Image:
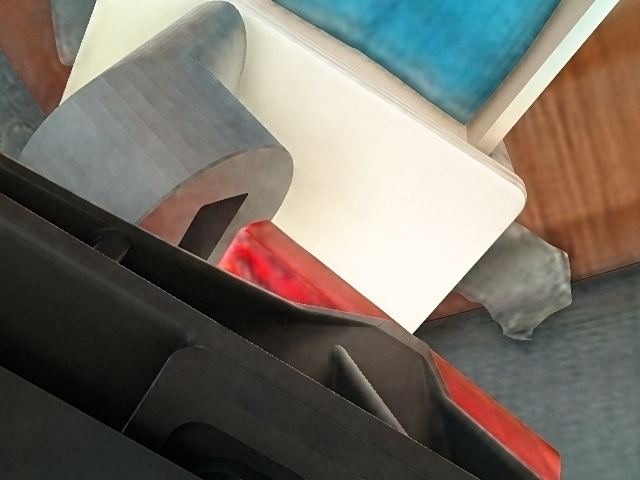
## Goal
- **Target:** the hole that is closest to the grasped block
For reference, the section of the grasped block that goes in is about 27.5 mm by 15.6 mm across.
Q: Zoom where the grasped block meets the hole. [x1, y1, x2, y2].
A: [100, 130, 310, 340]
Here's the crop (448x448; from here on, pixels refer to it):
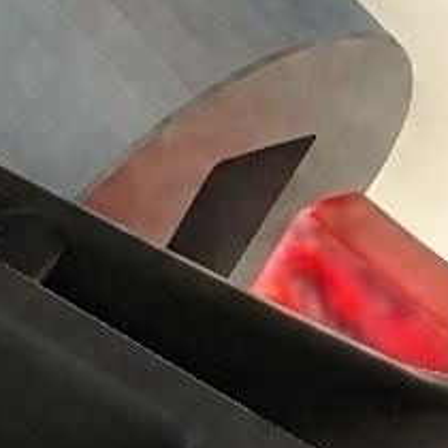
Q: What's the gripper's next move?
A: Swing the grasped block's rear end 8.5 degrees left and 3.7 degrees toward the camera, pivoting on its leading end. Roll it 12.5 degrees counterclockwise, as seen from its rear end. Move the grasped block 2.5 mm toward the camera. Then slide it straight in.
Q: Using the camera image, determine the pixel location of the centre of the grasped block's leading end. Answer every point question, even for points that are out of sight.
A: (266, 288)
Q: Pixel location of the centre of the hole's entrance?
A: (215, 236)
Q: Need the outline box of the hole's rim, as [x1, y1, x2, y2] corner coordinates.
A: [112, 131, 320, 339]
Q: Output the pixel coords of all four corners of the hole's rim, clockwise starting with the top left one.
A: (215, 161), (320, 131), (215, 298), (112, 339)
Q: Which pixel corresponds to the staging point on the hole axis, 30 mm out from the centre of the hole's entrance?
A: (390, 434)
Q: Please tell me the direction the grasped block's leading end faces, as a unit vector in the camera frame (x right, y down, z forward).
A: [-0.77, -0.61, 0.17]
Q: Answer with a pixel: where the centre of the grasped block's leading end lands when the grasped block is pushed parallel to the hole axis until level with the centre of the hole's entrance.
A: (223, 240)
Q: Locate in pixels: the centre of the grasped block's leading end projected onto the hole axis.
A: (259, 285)
